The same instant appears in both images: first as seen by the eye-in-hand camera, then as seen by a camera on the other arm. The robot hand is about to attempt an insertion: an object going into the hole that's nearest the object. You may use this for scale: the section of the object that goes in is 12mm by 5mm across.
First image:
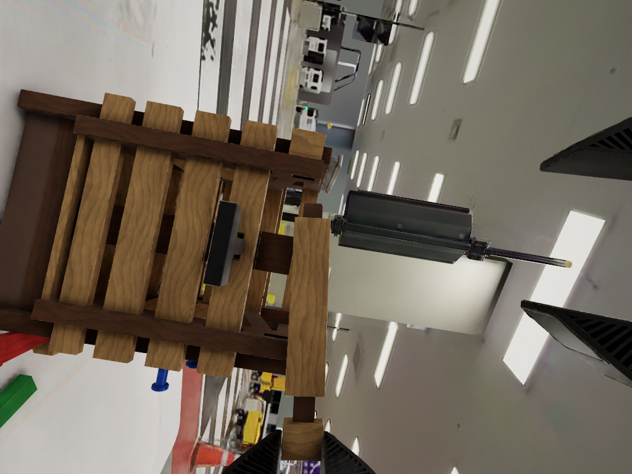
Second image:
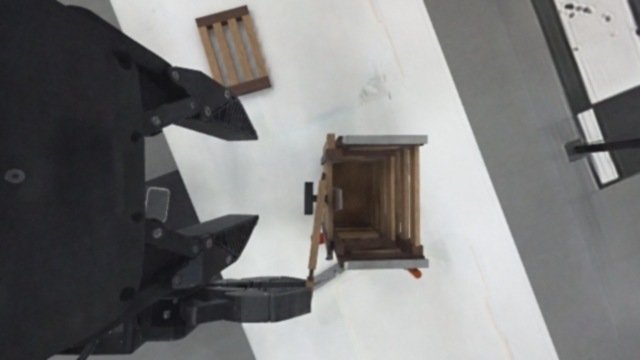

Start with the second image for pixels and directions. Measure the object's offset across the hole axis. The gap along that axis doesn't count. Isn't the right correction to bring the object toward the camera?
No
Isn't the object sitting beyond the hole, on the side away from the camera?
No
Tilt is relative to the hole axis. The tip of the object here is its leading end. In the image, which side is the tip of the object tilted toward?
Right
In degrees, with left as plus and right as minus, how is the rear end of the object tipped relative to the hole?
+7.7°
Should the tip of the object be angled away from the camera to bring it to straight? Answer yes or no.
no
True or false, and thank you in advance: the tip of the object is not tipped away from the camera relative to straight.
False
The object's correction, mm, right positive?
9.0 mm
